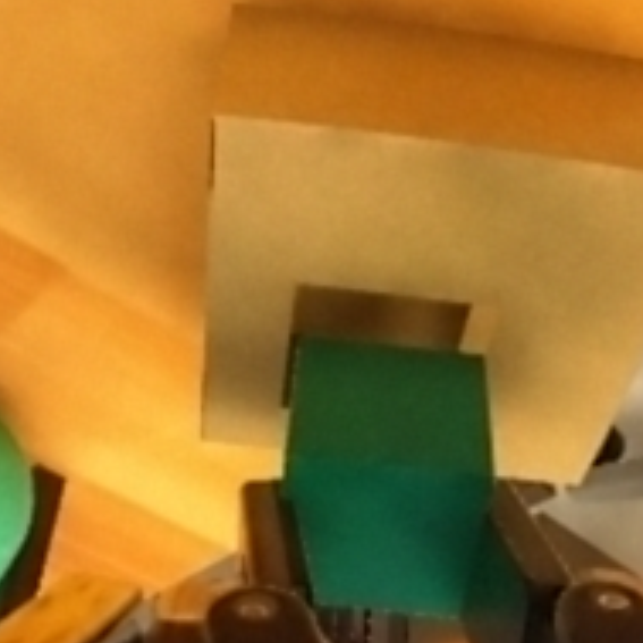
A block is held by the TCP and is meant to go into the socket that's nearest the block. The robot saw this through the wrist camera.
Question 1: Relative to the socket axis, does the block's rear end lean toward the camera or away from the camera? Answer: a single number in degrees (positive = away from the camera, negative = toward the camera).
-14.7
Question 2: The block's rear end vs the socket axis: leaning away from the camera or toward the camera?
Toward
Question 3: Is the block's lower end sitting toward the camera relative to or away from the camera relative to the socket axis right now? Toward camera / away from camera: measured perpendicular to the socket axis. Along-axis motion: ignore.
Away
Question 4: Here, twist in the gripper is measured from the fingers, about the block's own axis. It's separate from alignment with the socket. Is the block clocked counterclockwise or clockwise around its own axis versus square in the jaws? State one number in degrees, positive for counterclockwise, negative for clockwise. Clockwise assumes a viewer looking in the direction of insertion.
-0.2
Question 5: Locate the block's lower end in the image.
[383, 416]
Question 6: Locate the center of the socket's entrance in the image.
[384, 361]
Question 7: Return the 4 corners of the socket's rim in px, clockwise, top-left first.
[296, 282], [500, 307], [459, 429], [279, 408]
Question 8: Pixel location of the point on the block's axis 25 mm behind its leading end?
[379, 522]
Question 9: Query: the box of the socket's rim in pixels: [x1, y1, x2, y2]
[279, 282, 500, 429]
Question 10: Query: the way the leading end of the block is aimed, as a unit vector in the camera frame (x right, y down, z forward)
[0.17, -0.64, 0.75]
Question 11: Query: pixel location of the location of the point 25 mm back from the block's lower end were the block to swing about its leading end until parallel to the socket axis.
[377, 549]
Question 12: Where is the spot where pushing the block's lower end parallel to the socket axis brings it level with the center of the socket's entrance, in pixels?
[384, 382]
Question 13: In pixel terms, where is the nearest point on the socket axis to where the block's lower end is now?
[383, 395]
